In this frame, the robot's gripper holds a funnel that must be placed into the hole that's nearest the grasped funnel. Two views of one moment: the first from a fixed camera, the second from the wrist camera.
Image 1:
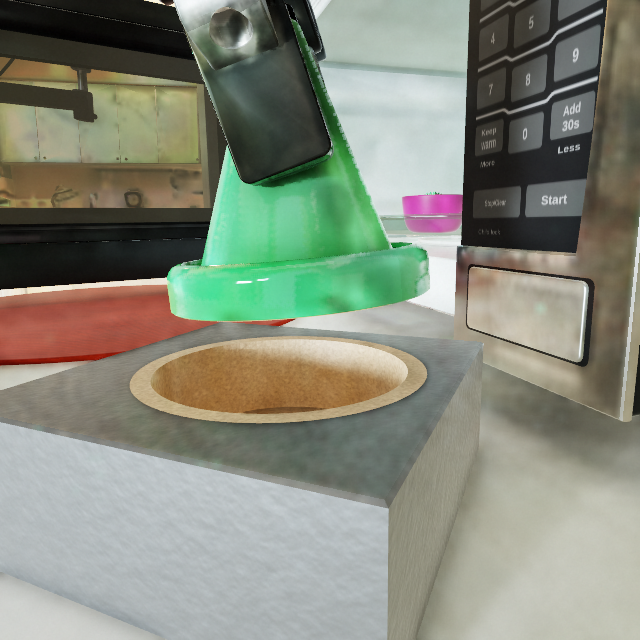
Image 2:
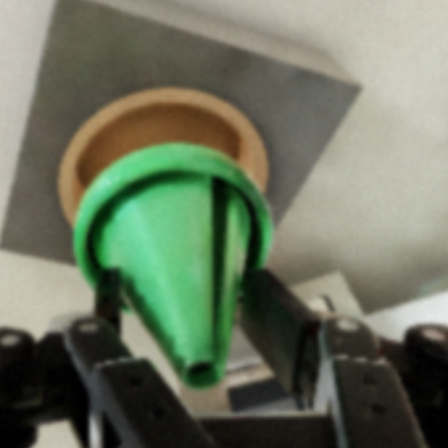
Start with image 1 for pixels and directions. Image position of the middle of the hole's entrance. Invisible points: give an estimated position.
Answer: [281, 367]
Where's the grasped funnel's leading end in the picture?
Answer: [301, 296]
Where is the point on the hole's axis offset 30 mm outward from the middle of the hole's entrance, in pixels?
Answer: [277, 261]
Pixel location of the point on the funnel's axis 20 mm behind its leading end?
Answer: [294, 223]
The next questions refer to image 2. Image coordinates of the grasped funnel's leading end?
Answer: [170, 231]
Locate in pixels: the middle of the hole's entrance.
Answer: [162, 188]
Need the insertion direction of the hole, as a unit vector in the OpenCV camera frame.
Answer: [-0.02, -0.61, 0.80]
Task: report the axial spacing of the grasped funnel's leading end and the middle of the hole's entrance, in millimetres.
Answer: 20.3
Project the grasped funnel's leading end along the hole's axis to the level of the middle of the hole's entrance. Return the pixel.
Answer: [164, 201]
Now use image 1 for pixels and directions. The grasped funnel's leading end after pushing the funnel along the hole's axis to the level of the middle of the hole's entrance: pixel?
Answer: [303, 367]
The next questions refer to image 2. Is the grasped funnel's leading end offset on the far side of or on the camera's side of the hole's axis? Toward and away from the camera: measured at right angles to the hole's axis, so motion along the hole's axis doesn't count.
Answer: Far side
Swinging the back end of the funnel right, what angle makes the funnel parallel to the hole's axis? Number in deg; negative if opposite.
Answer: -0.9
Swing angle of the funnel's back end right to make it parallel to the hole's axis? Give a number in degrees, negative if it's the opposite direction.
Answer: -0.9
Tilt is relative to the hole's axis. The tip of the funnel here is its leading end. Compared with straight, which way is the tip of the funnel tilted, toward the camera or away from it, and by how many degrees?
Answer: Away from the camera, 4.0°
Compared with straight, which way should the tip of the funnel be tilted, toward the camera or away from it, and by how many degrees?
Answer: Toward the camera, 4.0°
